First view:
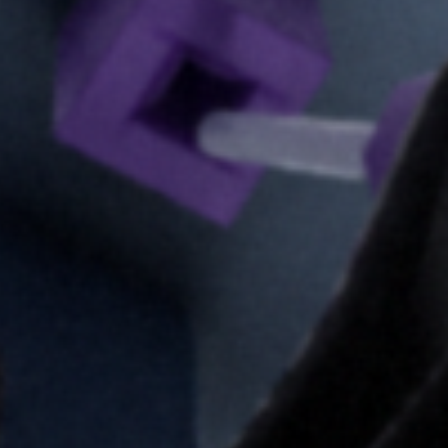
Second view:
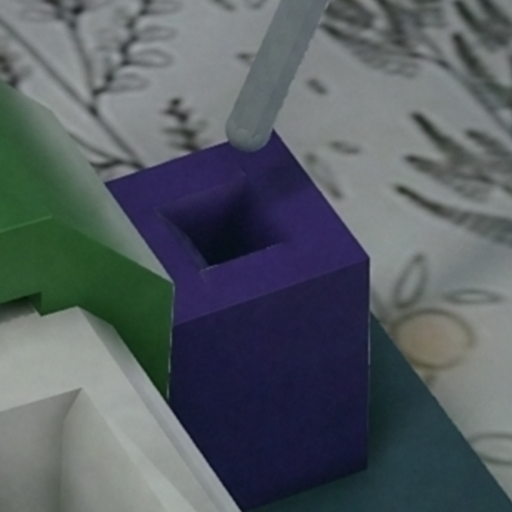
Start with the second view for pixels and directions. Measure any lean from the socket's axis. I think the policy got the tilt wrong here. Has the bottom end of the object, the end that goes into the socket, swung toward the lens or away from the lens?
toward
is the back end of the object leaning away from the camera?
yes
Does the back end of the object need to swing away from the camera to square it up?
No
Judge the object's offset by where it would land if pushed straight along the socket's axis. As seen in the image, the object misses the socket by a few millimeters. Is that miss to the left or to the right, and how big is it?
To the right, 2.1 mm
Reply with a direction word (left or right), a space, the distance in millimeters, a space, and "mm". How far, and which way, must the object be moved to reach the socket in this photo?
left 2.1 mm
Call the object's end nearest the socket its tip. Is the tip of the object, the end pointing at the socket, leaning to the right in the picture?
No
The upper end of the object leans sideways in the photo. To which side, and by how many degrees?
Right, 21.5°
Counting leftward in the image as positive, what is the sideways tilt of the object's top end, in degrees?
-21.5°
